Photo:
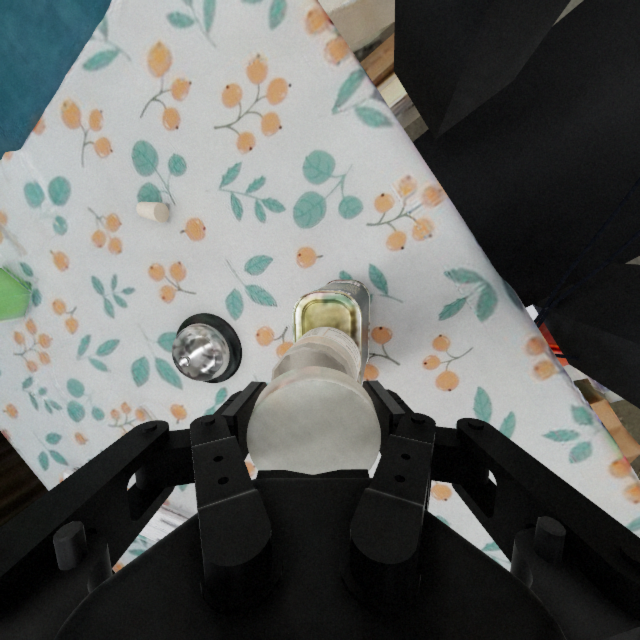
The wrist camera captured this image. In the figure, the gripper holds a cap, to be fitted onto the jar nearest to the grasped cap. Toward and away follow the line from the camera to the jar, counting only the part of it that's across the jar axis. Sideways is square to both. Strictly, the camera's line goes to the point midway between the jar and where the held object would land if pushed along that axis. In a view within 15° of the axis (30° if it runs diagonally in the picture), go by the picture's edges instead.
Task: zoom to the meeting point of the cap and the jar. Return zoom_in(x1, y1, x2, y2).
zoom_in(220, 320, 450, 550)
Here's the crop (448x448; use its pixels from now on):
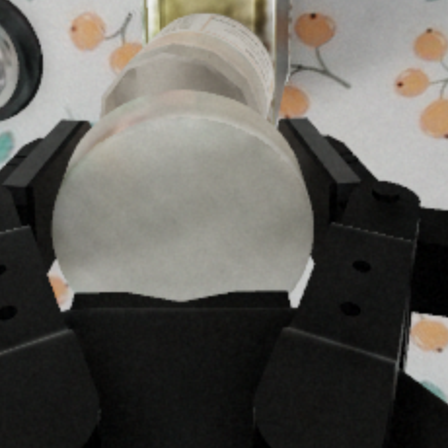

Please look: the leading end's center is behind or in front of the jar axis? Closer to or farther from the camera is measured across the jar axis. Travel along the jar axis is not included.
In front

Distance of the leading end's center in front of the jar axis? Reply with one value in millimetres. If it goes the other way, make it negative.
6.6

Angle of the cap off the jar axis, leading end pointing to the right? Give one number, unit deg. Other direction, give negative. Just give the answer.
-13

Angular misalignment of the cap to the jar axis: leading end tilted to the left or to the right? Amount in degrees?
Left, 13 degrees
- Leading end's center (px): x=183, y=201
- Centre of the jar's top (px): x=175, y=132
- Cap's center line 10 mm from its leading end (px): x=183, y=229
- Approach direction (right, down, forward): [0.23, -0.22, 0.95]
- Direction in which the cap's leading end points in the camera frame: [-0.01, -0.25, 0.97]
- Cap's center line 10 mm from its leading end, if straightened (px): x=172, y=227
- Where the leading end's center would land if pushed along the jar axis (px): x=214, y=131
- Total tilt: 14 degrees
